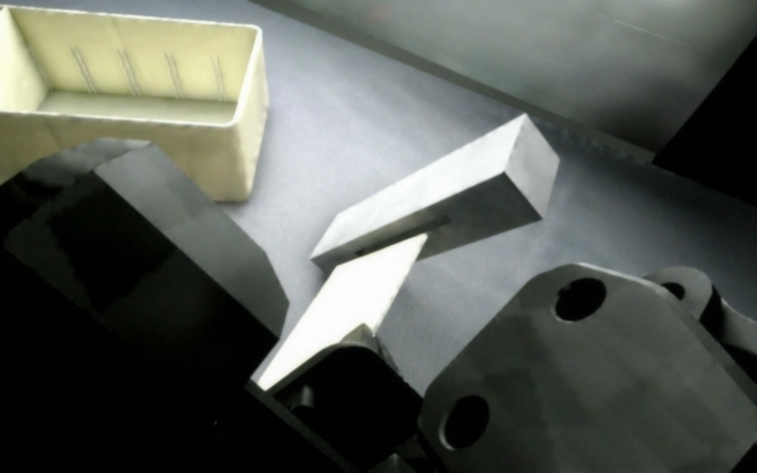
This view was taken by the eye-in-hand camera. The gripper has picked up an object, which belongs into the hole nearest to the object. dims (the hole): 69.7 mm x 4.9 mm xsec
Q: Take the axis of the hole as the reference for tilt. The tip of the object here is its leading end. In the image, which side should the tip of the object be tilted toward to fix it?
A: Left

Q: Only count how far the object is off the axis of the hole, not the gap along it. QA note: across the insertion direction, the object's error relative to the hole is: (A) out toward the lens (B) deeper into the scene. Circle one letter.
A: B

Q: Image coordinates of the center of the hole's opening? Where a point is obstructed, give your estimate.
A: (398, 238)

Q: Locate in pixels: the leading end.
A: (377, 252)

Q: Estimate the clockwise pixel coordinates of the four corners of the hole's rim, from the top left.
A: (354, 252), (445, 214), (452, 221), (360, 258)

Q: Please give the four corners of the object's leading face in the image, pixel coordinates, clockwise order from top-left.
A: (337, 266), (424, 233), (427, 236), (340, 268)

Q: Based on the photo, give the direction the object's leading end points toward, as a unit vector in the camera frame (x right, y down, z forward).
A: [0.42, -0.66, 0.62]

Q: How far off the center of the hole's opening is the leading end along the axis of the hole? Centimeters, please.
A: 1.1 cm

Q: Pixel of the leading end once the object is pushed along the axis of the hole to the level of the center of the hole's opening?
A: (386, 236)

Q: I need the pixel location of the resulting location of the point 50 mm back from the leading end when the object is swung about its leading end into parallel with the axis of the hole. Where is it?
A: (332, 336)

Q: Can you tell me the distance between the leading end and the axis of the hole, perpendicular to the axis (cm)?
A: 0.6 cm
